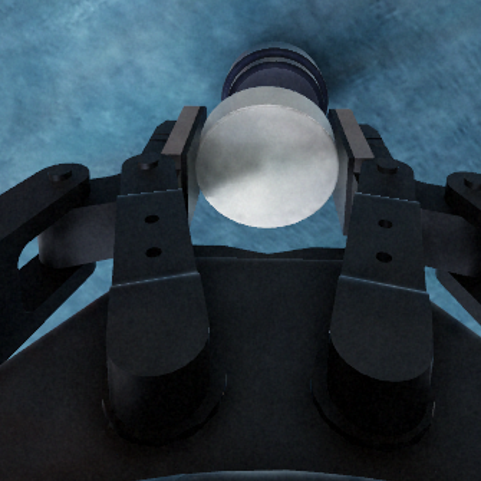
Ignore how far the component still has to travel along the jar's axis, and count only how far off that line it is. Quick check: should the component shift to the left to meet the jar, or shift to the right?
It should shift to the right.

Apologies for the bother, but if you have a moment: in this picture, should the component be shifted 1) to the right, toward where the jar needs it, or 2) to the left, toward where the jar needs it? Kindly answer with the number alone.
1

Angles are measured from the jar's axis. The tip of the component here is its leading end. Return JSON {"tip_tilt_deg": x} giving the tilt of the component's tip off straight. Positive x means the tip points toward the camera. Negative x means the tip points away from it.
{"tip_tilt_deg": 11}

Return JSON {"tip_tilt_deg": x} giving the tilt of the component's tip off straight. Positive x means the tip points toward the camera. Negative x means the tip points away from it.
{"tip_tilt_deg": 11}

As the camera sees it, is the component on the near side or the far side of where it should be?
the far side
